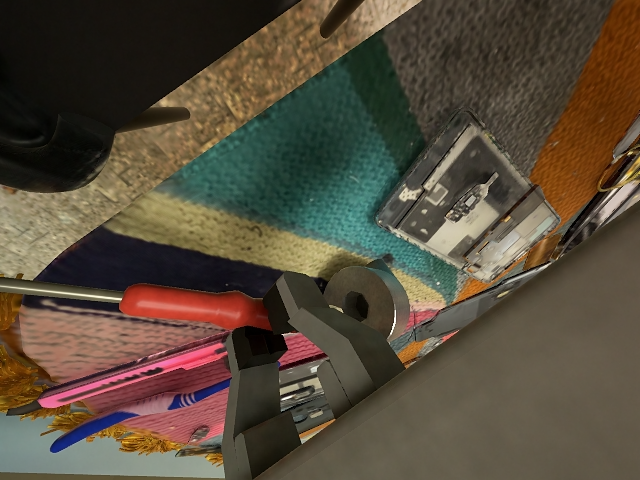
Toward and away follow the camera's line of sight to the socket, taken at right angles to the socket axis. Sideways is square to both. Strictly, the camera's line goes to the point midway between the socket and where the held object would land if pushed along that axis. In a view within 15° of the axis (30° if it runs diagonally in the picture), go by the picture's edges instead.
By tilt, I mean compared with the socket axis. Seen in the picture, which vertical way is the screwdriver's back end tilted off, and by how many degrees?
Up, 10°
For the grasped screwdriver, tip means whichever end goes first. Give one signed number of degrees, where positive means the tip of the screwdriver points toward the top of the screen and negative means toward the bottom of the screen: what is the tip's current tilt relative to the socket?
-10
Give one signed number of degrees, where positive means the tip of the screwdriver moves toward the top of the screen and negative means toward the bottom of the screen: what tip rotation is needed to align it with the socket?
10
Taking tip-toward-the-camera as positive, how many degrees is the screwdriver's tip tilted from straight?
2 degrees
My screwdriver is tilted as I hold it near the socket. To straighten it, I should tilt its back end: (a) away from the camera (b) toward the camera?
b
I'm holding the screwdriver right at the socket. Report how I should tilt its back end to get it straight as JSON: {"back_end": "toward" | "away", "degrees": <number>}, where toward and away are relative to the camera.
{"back_end": "toward", "degrees": 2}
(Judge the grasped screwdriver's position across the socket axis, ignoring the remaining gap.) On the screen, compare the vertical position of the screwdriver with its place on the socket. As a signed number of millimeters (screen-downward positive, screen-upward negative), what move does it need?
-5.4 mm
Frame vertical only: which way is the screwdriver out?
Toward the bottom
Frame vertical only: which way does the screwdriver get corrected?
Toward the top
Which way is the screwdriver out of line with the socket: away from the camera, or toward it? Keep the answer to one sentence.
It is out of line away from the camera.
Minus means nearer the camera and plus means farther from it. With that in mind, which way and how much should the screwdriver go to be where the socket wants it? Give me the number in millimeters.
-6.4 mm
